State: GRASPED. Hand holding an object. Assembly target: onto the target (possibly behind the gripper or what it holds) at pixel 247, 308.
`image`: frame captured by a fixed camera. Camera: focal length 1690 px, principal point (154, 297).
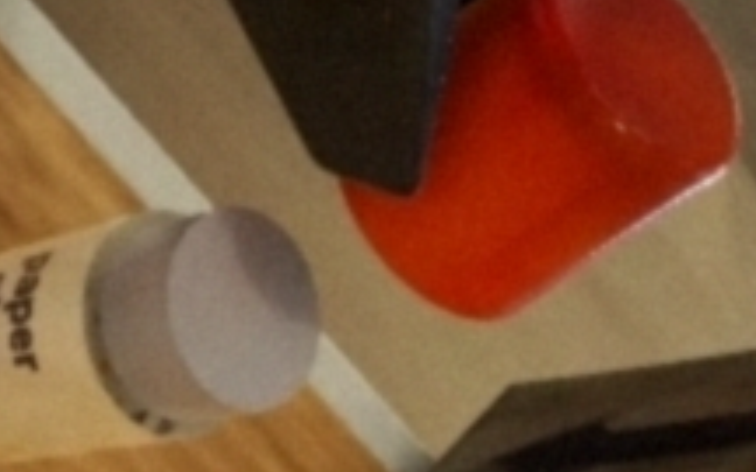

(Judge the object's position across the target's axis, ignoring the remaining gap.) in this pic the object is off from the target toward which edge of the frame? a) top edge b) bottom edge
a

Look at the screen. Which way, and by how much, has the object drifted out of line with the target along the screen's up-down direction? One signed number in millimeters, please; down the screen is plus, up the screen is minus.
-5.9 mm

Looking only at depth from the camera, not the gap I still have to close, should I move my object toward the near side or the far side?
Toward the near side.

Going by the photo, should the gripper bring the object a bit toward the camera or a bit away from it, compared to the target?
A bit toward the camera, 11.3 mm.

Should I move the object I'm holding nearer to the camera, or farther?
I should move it nearer.

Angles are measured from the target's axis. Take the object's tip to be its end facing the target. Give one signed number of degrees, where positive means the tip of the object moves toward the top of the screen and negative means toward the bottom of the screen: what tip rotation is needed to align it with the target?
19
